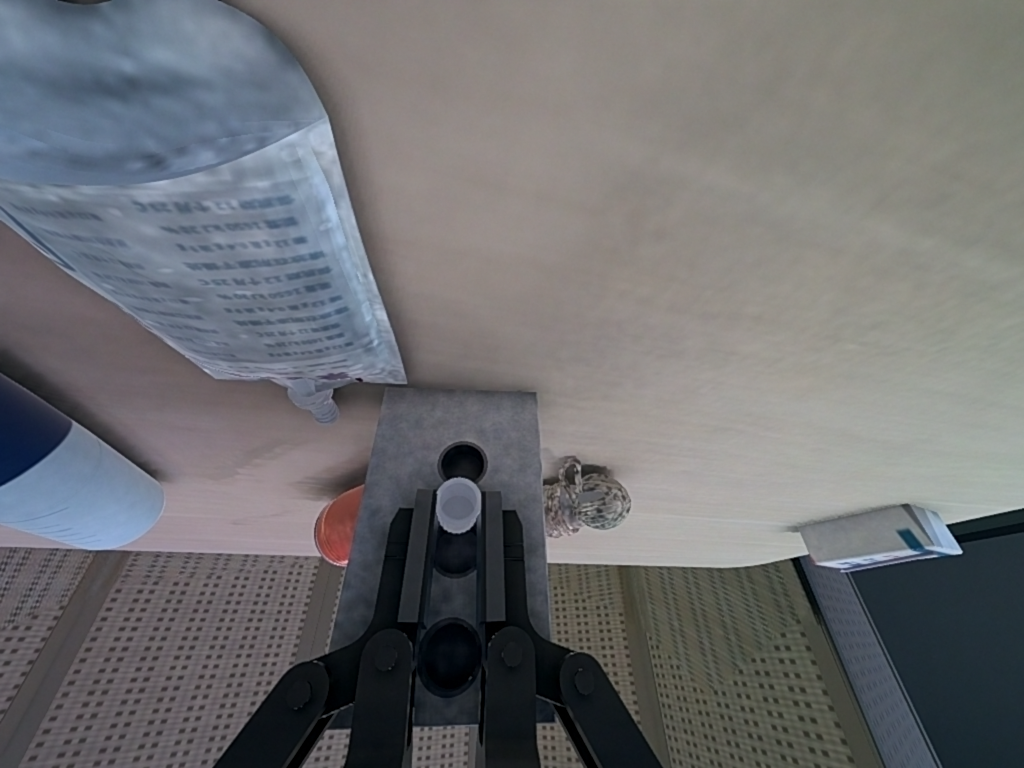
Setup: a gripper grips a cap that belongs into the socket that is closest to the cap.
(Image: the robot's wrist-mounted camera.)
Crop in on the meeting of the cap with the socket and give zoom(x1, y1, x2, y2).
zoom(350, 430, 540, 620)
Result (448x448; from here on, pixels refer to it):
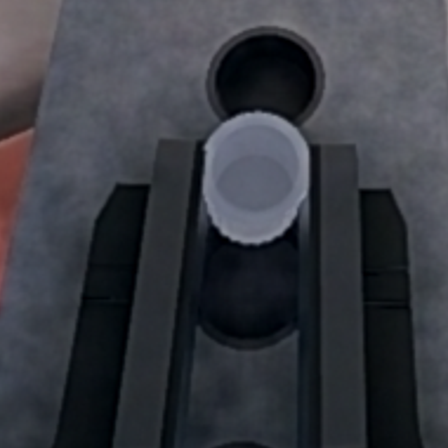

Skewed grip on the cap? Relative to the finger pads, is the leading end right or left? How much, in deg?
0 deg

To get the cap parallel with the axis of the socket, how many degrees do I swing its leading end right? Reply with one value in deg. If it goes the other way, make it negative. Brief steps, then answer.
Leading end at x=253, y=196
10 mm back along its center line: x=254, y=180
If it were straight, that would be at x=250, y=176
The difference has a component of 4.2 px right
At about 7.14 px/mm, that's 4.2 / 7.14 = 0.6 mm
Its tail end leans asin(0.6 / 10) = 3° that way, so its leading end points left
=> 3

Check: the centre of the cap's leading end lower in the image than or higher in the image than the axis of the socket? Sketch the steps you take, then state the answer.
Leading end at x=253, y=196, socket at x=252, y=275
Gap along the axis ≈ 9.9 mm
Pushed straight in, it lands at x=256, y=214
Its miss has a component of 61.6 px toward the top of the picture
Scale that way ≈ 6.72 px/mm
Offset = 61.6 / 6.72 = 9.2 mm
=> Higher

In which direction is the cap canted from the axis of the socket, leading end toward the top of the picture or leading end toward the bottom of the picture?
Up

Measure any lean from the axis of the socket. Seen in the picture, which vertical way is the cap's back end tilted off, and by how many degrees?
Down, 2°

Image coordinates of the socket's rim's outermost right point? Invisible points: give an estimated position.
x=311, y=276

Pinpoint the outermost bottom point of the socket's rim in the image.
x=247, y=340

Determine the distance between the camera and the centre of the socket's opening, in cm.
14.9 cm

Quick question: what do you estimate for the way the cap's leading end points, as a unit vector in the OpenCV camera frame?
[-0.14, 0.53, 0.84]

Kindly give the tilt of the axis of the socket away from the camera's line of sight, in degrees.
12
